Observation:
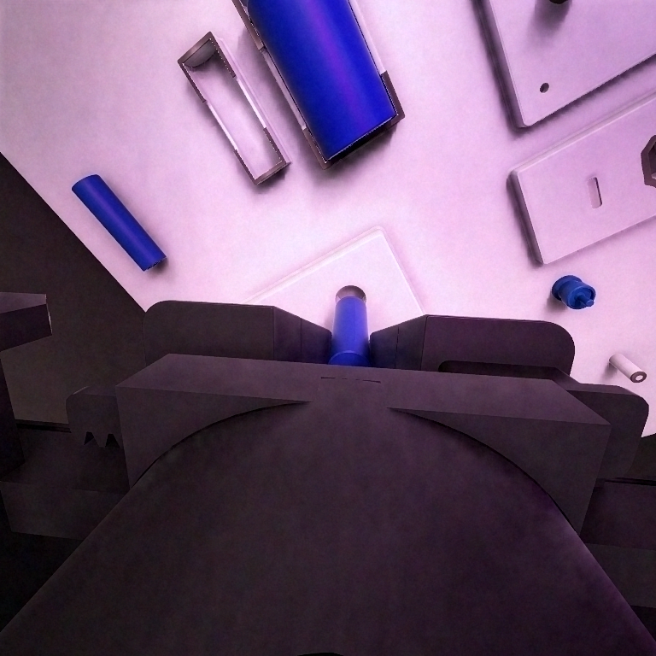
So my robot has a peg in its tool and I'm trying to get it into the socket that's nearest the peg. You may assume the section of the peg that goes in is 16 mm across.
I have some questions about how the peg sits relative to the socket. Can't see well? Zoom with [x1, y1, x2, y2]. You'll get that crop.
[270, 250, 420, 400]
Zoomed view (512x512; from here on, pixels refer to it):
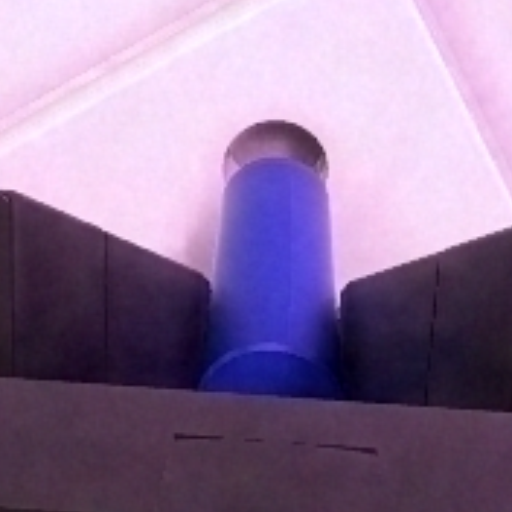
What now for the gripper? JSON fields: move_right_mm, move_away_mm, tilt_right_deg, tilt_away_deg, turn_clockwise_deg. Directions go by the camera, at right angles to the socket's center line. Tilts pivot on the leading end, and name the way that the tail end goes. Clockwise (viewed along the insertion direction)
{"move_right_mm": -0.2, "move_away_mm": 1.9, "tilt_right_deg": 0, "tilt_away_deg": -1, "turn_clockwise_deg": 0}
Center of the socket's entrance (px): (275, 170)
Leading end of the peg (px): (275, 205)
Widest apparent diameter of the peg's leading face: 109 px
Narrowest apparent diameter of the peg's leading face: 97 px
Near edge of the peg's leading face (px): (276, 155)
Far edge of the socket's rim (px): (273, 218)
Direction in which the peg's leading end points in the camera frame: [0.07, -0.49, 0.87]
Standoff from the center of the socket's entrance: 16.9 mm
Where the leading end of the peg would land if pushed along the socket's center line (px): (276, 159)
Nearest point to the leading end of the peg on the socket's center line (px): (273, 217)
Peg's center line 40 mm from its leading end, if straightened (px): (270, 356)
